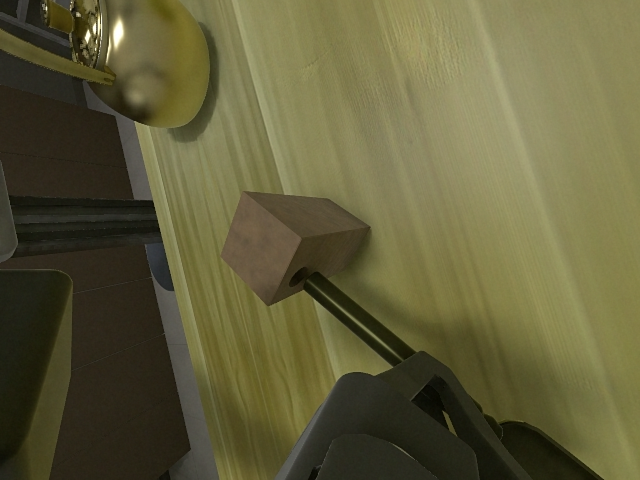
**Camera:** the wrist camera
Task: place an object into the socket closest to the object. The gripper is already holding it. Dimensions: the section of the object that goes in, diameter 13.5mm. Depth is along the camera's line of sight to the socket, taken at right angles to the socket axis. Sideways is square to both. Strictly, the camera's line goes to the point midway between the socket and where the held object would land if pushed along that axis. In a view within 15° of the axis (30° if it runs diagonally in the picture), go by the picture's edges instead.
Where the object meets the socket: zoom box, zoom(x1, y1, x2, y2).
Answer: zoom(270, 220, 390, 340)
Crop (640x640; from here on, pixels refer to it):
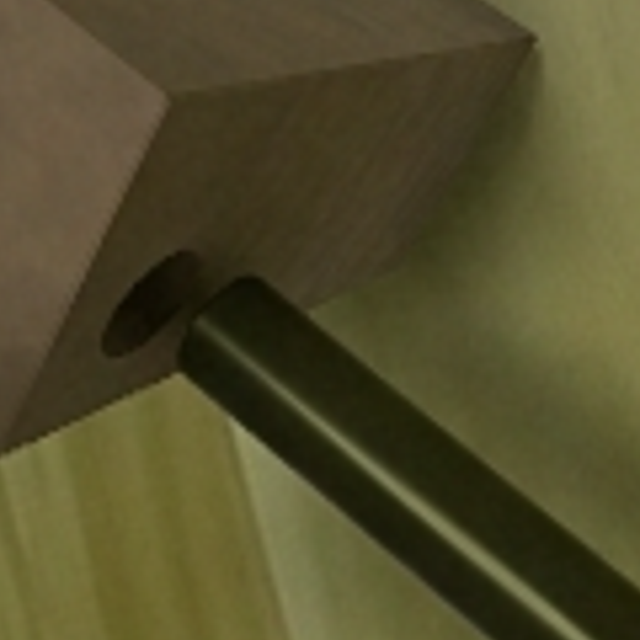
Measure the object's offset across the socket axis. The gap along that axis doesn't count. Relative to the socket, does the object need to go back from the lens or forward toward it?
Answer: Forward toward the lens, 9.9 mm.
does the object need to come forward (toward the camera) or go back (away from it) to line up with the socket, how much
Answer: forward, 9.9 mm
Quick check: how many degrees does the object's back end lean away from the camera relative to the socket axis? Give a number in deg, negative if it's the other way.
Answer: -5
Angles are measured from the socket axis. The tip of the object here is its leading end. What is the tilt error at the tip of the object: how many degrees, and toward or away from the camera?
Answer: 5° away from the camera
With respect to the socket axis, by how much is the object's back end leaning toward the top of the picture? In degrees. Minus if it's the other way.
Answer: 1
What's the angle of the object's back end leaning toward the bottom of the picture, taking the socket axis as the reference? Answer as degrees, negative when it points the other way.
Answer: -1
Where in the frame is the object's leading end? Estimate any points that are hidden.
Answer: (218, 322)
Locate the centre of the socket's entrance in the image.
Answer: (152, 304)
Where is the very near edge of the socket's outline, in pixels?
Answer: (131, 287)
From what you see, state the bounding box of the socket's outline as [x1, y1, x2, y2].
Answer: [100, 248, 201, 359]
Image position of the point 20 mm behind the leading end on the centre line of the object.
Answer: (356, 437)
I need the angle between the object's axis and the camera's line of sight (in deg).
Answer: 66
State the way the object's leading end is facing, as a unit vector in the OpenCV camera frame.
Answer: [-0.72, -0.51, 0.47]
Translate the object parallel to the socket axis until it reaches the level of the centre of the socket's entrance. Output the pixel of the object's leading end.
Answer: (197, 303)
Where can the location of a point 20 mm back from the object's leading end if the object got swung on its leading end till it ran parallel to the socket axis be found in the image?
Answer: (356, 444)
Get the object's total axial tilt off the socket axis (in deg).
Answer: 6
